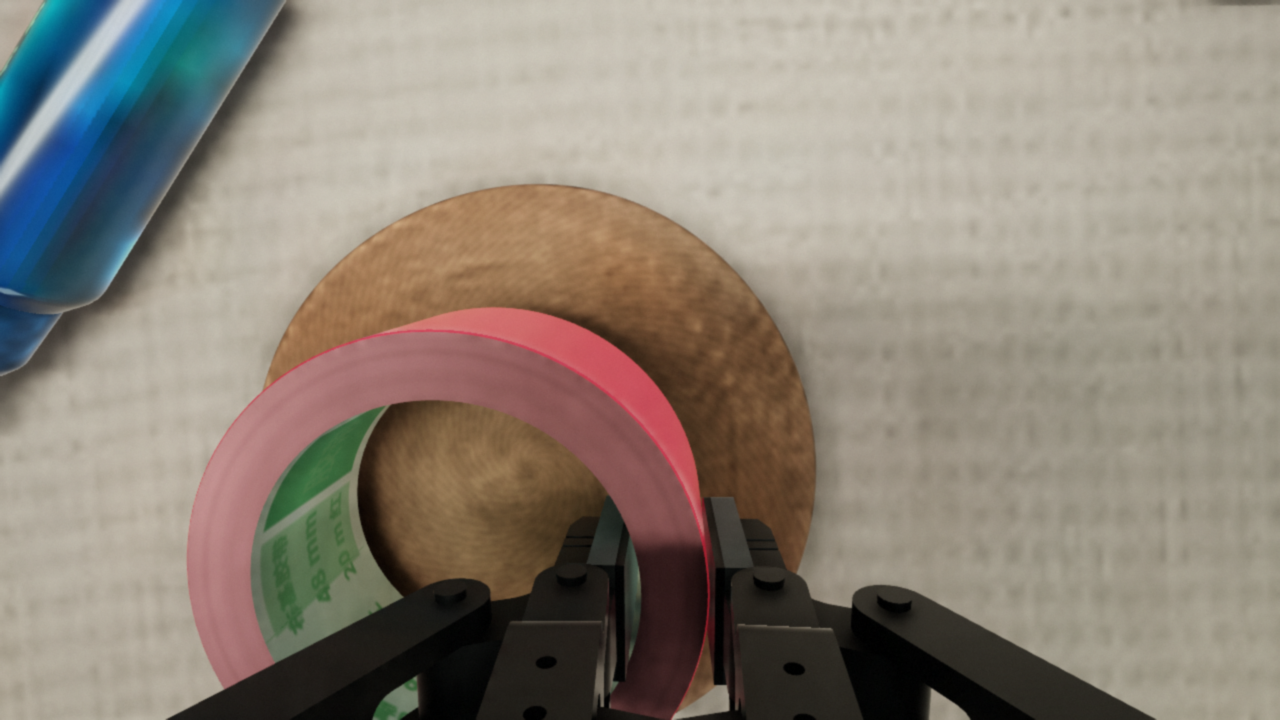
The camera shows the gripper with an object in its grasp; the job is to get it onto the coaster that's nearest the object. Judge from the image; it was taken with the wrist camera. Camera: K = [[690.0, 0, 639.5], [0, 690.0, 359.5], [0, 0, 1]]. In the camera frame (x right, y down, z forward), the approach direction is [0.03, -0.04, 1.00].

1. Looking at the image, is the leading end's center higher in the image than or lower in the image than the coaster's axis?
lower
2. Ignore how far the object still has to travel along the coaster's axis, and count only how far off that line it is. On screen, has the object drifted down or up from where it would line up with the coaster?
Down
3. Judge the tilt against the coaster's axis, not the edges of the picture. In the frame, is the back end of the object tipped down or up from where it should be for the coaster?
down
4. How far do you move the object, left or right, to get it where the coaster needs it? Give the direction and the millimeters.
4.7 mm right
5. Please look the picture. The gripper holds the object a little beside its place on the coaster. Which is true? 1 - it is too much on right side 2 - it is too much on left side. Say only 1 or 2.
2
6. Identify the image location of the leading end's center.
(501,504)
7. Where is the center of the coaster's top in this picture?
(530,471)
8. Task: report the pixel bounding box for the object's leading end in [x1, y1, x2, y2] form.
[308, 307, 699, 683]
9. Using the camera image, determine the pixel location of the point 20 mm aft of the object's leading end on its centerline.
(480,536)
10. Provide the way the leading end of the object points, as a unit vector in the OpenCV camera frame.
[0.05, -0.16, 0.99]
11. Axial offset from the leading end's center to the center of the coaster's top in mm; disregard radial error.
14.0 mm
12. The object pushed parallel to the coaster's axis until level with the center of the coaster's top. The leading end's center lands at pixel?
(513,491)
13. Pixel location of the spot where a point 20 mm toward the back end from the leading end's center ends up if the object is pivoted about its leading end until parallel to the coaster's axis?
(481,526)
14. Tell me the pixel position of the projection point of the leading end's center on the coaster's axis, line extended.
(520,482)
